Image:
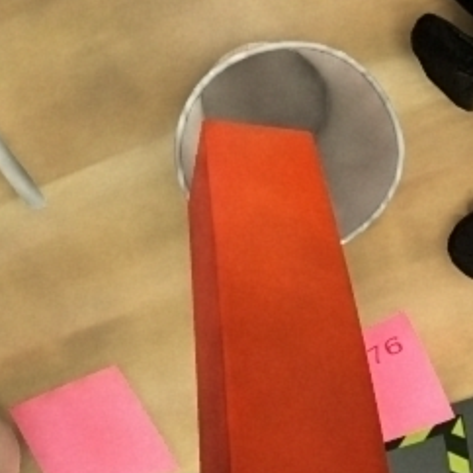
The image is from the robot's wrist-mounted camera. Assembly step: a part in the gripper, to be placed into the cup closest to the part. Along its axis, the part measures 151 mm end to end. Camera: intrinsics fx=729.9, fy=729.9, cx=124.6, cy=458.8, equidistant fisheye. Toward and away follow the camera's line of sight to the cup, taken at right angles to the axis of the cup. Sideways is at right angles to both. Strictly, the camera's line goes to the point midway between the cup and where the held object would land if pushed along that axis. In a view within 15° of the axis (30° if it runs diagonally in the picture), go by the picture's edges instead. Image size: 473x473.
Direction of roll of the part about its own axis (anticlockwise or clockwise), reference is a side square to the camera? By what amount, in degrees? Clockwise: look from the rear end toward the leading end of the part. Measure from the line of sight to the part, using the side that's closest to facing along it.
18 deg clockwise
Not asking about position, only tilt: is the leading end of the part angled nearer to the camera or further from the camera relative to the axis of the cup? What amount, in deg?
19 deg nearer
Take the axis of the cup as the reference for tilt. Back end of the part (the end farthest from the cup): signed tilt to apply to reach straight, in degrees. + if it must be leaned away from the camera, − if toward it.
-19°
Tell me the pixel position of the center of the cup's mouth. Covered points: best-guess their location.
(291, 155)
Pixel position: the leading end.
(247, 169)
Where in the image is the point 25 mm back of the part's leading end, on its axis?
(255, 218)
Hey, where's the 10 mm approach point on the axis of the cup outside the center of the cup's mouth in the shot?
(296, 163)
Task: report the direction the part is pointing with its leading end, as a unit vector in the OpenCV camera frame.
[0.02, -0.87, 0.50]
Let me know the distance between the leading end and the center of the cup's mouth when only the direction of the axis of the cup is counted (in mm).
8
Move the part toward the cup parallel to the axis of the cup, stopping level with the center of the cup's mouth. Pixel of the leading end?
(245, 162)
